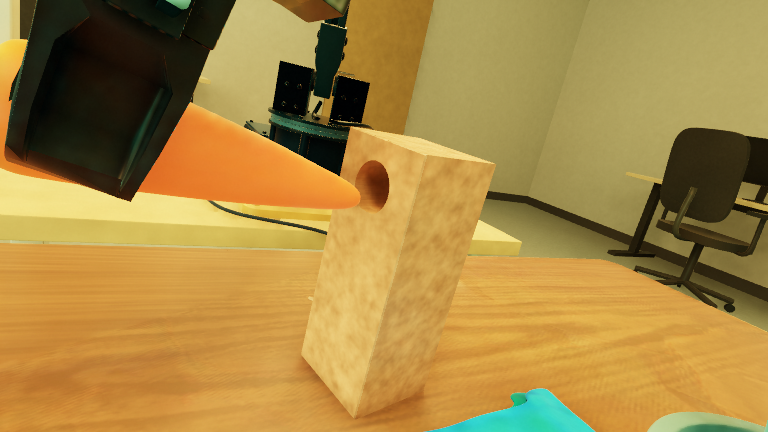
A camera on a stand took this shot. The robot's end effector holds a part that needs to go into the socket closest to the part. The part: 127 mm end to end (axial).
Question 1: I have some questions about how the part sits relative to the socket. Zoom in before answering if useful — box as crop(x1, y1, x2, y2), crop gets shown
crop(150, 60, 430, 340)
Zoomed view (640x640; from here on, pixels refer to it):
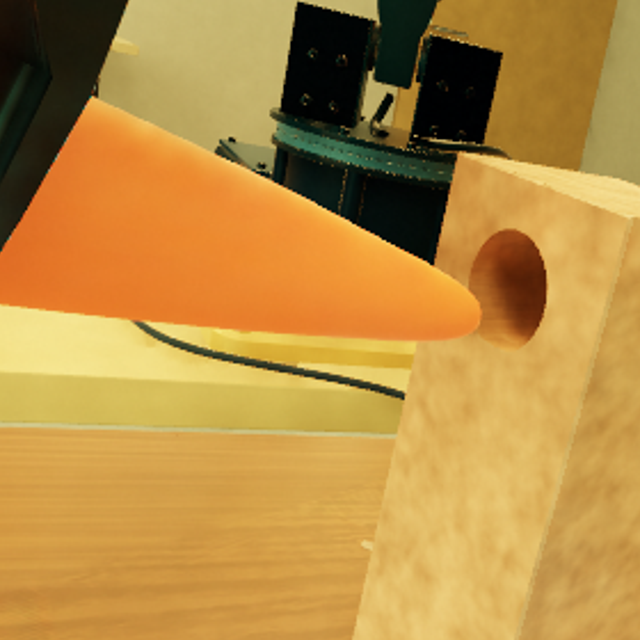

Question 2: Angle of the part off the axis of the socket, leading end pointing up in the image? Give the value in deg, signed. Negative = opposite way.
-12

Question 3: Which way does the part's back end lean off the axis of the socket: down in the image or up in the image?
Up

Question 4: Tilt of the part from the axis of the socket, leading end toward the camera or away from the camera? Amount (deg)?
Toward, 9°

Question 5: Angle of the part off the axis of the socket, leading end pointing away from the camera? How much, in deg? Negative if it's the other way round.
-9

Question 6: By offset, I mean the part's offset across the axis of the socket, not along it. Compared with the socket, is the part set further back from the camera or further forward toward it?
Further forward
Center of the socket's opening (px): [505, 290]
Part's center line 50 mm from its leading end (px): [118, 223]
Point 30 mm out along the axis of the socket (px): [333, 281]
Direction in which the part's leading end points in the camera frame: [0.81, 0.20, 0.55]
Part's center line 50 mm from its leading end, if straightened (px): [124, 310]
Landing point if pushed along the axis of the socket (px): [519, 320]
